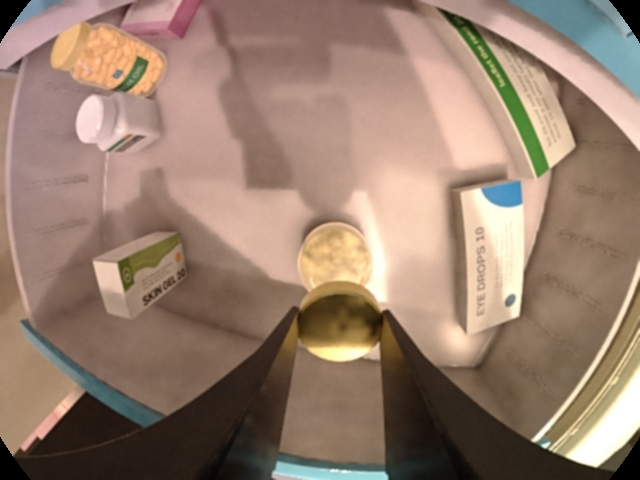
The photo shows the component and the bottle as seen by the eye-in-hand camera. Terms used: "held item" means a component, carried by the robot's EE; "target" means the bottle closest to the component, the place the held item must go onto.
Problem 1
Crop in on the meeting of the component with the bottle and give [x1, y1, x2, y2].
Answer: [240, 240, 420, 420]
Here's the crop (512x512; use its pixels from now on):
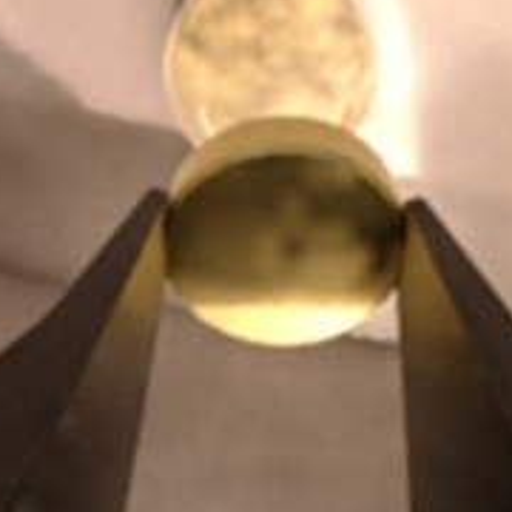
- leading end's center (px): [284, 220]
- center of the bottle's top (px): [271, 119]
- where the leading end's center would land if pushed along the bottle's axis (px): [282, 142]
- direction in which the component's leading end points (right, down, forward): [0.07, -0.28, 0.96]
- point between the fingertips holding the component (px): [279, 207]
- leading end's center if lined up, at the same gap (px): [270, 193]
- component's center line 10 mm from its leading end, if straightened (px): [284, 255]
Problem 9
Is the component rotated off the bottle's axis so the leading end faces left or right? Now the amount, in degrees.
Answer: 0°
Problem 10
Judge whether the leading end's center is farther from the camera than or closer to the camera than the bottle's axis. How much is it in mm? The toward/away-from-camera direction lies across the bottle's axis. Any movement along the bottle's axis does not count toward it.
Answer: farther, 5 mm
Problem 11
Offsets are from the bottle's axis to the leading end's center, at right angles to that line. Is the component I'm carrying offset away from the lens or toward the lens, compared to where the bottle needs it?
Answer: It's offset away from the lens.
